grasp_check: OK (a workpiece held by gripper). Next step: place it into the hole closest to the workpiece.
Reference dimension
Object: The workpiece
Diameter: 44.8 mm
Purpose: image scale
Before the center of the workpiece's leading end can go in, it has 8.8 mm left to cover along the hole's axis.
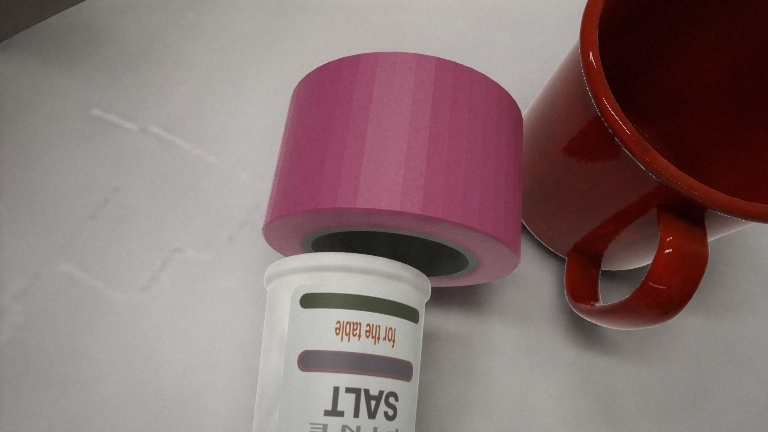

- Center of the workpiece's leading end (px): (349, 278)
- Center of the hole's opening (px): (389, 257)
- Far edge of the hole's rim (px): (384, 274)
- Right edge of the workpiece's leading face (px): (430, 285)
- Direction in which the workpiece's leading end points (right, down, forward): [0.07, -0.91, 0.42]
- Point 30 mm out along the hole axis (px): (376, 364)
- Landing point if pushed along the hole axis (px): (353, 248)
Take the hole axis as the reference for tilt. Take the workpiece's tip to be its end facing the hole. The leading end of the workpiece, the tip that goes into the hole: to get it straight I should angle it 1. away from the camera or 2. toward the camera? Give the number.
2
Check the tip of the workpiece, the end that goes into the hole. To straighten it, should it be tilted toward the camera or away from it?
Toward the camera
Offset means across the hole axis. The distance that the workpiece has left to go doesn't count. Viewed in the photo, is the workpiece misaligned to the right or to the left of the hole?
Left
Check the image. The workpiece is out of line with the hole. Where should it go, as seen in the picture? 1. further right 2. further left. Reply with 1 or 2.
1
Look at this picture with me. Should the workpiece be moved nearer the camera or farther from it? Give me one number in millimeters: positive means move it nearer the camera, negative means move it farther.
-5 mm
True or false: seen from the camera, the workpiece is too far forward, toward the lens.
True
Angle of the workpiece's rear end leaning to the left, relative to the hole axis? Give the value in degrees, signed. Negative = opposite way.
-3
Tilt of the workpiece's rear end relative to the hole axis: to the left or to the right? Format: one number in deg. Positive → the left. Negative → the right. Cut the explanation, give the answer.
-3
